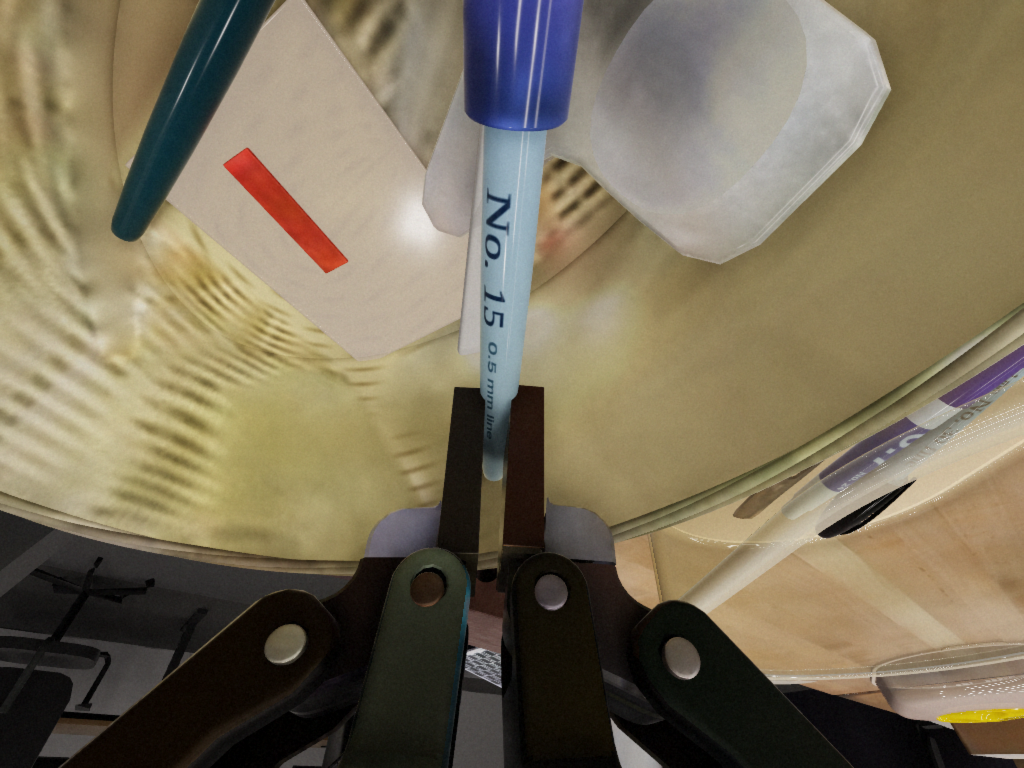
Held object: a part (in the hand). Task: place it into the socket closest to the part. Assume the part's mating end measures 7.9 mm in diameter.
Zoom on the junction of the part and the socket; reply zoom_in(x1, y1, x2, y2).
zoom_in(330, 370, 610, 650)
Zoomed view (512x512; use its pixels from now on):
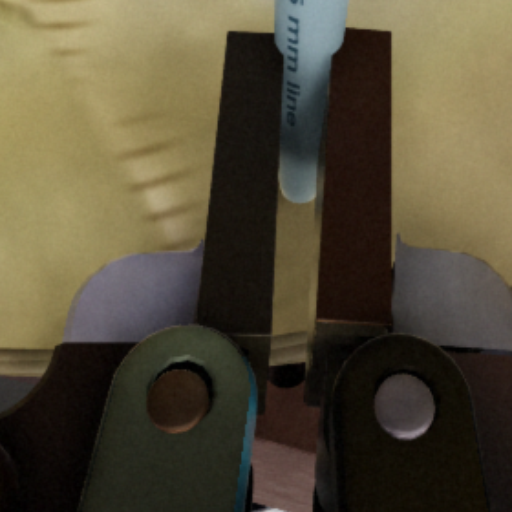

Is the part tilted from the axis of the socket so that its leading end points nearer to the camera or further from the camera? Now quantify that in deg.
nearer, 2.0°

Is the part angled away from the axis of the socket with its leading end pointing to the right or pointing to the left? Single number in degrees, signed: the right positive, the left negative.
0.7

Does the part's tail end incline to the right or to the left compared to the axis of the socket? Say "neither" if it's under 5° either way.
neither

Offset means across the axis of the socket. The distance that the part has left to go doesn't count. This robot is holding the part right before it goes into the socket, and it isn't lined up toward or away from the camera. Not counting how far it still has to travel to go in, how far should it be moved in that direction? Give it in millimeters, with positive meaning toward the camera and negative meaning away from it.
-2 mm

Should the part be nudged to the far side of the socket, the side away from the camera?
Yes
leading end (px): (299, 189)
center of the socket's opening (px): (286, 363)
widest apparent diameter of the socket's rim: 49 px
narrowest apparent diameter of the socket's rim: 48 px
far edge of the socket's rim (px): (288, 339)
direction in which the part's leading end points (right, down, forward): [-0.07, 0.70, 0.71]
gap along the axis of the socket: 74 mm
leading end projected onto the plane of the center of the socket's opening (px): (283, 374)
